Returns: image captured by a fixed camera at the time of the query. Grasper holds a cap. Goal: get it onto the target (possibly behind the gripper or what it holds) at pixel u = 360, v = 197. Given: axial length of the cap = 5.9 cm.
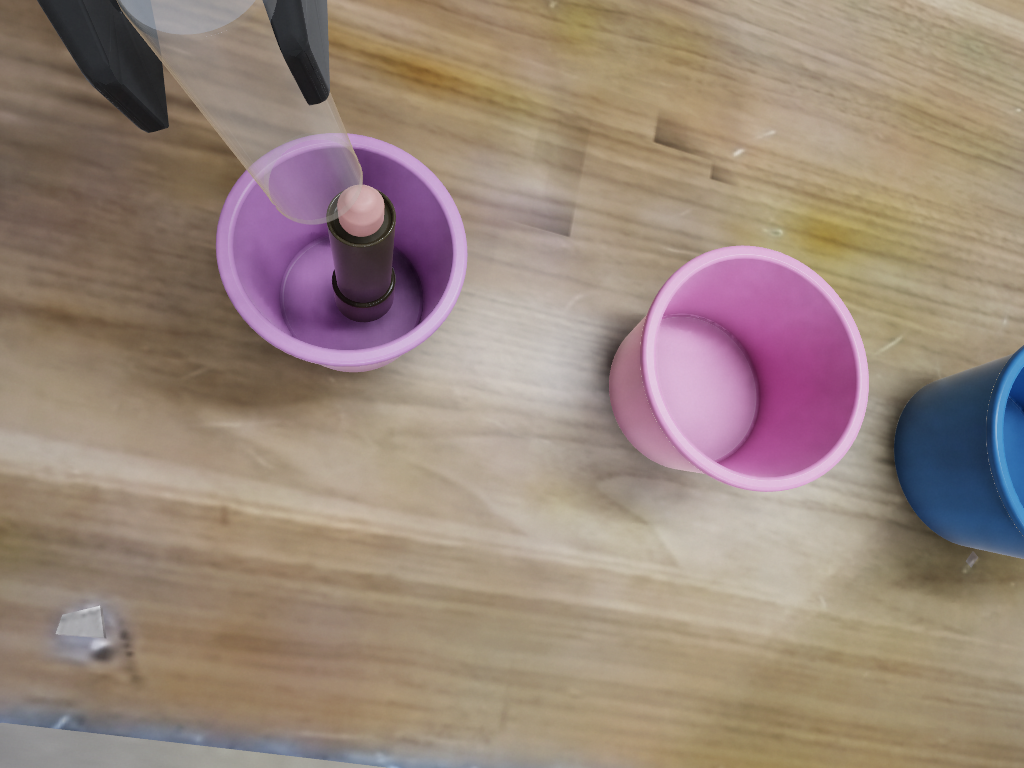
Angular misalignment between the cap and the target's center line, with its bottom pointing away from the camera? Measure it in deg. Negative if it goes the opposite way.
+1.5

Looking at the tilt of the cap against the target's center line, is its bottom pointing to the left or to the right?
right

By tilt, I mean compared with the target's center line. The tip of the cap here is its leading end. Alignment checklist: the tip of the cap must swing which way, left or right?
left

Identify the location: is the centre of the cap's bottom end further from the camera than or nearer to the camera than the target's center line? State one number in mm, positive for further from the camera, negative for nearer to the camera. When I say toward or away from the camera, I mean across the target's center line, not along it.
+3
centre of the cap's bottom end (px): (315, 181)
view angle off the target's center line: 25.7 degrees
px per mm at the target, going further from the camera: 4.3
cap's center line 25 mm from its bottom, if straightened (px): (301, 114)
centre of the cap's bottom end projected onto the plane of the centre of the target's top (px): (316, 185)
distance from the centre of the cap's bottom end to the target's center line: 10 mm
